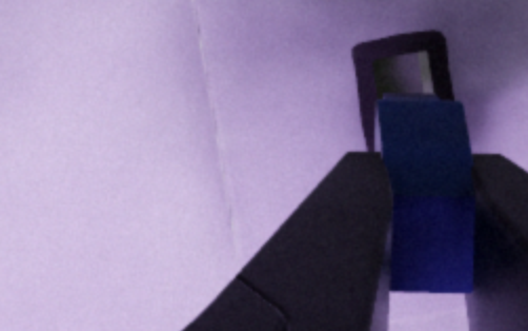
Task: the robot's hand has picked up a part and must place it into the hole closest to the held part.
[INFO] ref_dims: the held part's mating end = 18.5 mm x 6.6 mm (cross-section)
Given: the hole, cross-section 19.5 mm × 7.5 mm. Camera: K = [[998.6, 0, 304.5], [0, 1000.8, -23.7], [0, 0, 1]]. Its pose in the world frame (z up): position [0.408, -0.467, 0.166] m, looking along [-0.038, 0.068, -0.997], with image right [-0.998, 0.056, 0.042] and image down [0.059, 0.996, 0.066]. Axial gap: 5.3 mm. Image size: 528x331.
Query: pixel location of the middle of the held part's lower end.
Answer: [408, 167]
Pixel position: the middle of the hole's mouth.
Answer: [411, 129]
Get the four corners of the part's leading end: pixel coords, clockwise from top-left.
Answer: [383, 92], [437, 93], [432, 240], [379, 239]
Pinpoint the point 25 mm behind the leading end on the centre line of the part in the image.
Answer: [430, 241]
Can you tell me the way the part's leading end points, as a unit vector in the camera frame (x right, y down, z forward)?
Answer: [0.01, -0.10, 0.99]
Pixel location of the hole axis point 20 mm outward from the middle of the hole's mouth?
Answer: [438, 169]
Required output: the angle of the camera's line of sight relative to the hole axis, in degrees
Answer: 15 deg
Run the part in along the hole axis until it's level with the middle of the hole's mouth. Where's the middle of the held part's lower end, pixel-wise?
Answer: [402, 156]
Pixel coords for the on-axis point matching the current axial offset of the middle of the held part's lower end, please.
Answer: [417, 138]
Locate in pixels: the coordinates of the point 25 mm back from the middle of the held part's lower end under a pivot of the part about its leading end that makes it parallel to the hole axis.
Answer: [445, 232]
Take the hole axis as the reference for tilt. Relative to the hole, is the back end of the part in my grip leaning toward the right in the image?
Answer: No
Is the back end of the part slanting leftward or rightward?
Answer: It slants leftward.
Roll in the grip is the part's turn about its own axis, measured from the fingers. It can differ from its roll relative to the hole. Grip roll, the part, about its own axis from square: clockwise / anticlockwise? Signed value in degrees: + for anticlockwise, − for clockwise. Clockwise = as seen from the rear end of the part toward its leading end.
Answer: 0
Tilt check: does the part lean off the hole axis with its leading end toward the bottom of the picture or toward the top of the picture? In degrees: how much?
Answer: Up, 2 deg
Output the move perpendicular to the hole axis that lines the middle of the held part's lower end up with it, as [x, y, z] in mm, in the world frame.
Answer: [-1.4, -3.5, 0.0]
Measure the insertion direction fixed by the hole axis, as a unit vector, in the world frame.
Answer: [0.00, 0.00, -1.00]
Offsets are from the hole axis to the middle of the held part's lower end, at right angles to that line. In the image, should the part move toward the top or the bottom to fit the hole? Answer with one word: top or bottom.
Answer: top
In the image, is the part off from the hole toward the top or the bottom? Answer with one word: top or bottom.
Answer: bottom
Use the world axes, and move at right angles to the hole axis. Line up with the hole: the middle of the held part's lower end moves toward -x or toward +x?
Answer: -x
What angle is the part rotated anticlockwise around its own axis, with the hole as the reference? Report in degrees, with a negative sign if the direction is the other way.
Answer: -10
